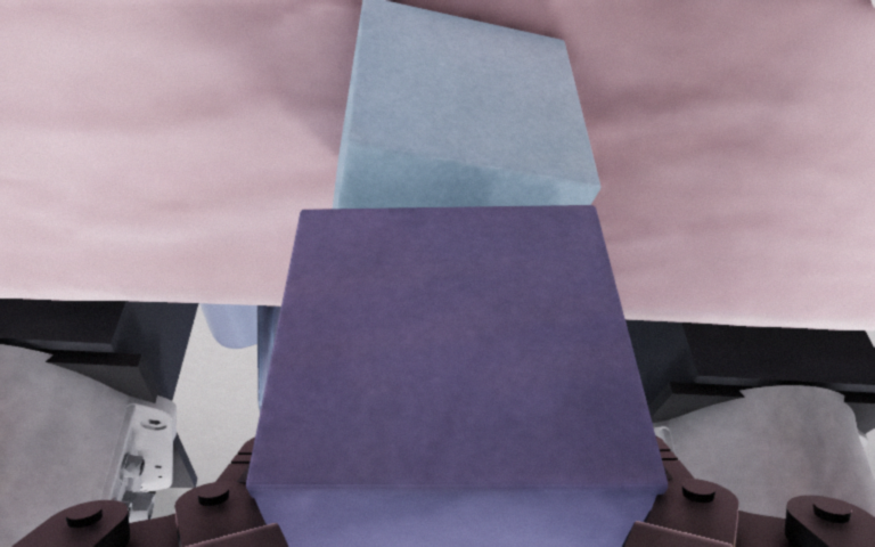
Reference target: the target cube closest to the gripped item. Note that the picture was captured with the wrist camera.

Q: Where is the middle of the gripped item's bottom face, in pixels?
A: [448, 301]

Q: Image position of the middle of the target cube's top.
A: [447, 250]

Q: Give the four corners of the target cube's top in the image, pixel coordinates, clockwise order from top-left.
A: [345, 142], [604, 187], [518, 326], [319, 301]

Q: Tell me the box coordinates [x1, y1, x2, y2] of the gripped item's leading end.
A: [299, 202, 596, 374]

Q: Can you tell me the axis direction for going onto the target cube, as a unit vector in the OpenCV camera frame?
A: [-0.02, -0.78, 0.62]

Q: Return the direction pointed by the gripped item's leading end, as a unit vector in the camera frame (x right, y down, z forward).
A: [0.00, -0.73, 0.69]

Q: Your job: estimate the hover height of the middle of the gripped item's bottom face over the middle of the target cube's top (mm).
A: 18.7

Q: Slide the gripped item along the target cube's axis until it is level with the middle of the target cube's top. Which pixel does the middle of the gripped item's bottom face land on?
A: [446, 250]

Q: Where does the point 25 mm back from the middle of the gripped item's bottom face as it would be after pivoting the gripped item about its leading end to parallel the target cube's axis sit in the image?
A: [451, 380]

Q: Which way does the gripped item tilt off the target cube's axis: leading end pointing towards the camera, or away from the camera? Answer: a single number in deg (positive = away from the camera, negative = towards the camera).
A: +5.0

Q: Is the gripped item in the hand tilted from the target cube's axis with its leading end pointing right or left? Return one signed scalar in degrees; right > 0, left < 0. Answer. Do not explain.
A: +0.9

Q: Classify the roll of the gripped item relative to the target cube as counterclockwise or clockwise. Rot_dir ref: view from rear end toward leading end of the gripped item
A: Counterclockwise

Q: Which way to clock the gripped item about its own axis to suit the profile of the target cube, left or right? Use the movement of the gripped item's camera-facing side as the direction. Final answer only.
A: Right
